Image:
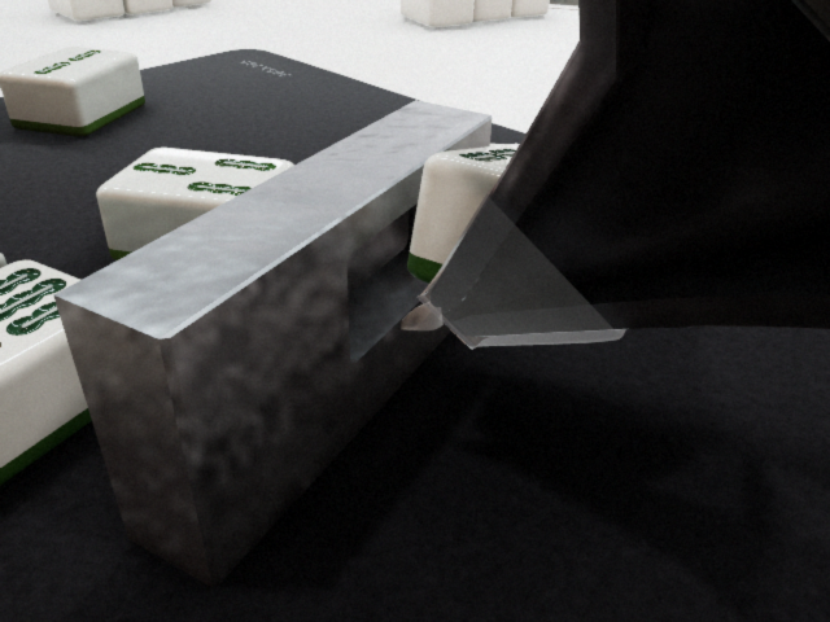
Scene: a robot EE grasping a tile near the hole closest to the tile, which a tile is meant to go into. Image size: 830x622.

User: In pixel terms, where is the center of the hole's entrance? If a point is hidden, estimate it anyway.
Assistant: (413, 259)

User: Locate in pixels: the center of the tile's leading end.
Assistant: (463, 202)

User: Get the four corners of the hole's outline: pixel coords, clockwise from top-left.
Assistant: (346, 256), (468, 165), (461, 261), (350, 367)

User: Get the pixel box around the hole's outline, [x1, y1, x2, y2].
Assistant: [346, 165, 468, 367]

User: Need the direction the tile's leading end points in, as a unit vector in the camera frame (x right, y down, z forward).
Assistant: [-0.87, -0.30, 0.39]

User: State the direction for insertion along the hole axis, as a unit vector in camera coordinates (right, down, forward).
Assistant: [-0.87, -0.29, 0.40]

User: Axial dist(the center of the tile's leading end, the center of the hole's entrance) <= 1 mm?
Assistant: no

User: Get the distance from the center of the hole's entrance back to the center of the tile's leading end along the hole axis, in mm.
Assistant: 5.9

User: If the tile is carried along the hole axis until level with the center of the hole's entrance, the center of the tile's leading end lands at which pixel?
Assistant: (436, 195)

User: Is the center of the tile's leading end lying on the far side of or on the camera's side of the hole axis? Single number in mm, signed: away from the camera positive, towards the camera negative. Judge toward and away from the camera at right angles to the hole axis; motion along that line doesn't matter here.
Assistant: 2.4

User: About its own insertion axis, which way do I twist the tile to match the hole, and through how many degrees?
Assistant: Counterclockwise, through 16 degrees.

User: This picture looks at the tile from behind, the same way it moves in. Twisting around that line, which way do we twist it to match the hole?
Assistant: Counterclockwise.

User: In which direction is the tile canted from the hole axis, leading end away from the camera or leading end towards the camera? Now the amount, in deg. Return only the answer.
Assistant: 0°
